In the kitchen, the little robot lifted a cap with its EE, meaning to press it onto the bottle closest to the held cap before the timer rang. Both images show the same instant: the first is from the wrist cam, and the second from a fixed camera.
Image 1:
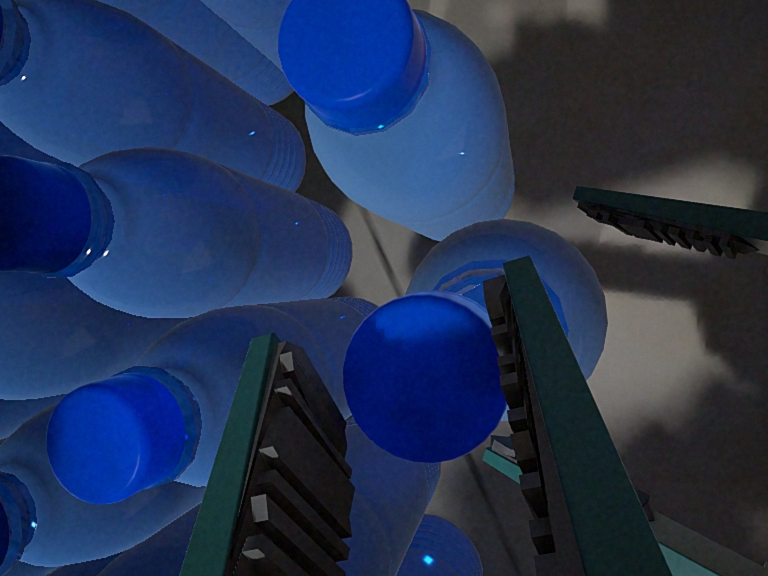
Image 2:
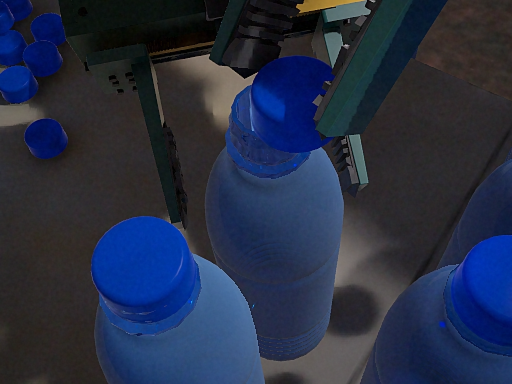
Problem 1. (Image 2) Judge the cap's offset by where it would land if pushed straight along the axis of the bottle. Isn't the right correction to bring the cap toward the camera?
No
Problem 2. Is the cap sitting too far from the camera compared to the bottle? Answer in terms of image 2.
No
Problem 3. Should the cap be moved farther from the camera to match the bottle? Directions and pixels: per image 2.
Yes
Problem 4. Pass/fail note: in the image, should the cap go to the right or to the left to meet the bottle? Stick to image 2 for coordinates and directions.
To the left
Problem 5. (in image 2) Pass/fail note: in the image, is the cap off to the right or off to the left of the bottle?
Off to the right
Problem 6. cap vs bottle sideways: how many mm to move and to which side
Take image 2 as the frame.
9.3 mm, left
